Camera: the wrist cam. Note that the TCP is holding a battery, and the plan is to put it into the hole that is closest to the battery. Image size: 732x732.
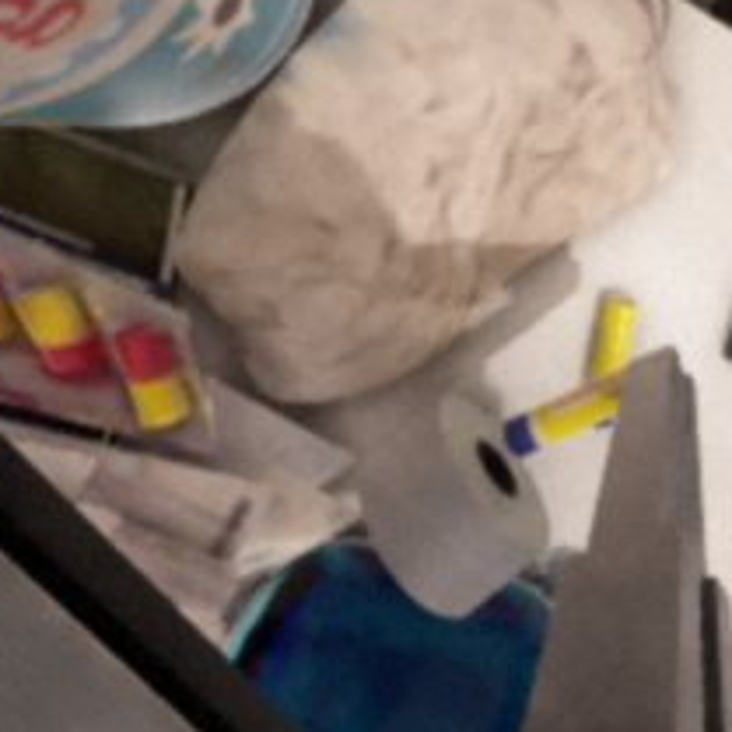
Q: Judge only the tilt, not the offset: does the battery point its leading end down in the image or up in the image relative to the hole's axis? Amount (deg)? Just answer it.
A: up, 12.7°
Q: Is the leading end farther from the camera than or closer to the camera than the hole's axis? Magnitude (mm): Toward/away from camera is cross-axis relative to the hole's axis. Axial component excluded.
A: Hard to tell from this view: probably between 10 mm closer and 2 mm farther. A closer look or another angle would help.
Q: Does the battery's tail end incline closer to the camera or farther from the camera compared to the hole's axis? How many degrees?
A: closer, 10.4°
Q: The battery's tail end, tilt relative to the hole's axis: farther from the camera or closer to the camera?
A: closer
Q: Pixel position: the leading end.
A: [508, 441]
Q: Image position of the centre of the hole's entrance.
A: [497, 467]
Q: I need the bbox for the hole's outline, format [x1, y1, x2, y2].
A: [478, 442, 515, 495]
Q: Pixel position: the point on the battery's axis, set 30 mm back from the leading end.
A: [609, 395]
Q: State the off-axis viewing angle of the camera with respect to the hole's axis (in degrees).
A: 72.2°
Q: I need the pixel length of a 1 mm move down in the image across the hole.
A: 3.9
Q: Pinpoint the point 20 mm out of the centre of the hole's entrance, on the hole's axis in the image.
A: [558, 420]
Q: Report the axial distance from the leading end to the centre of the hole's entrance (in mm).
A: 7 mm
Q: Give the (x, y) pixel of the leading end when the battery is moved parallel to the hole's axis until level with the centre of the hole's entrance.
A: [487, 457]
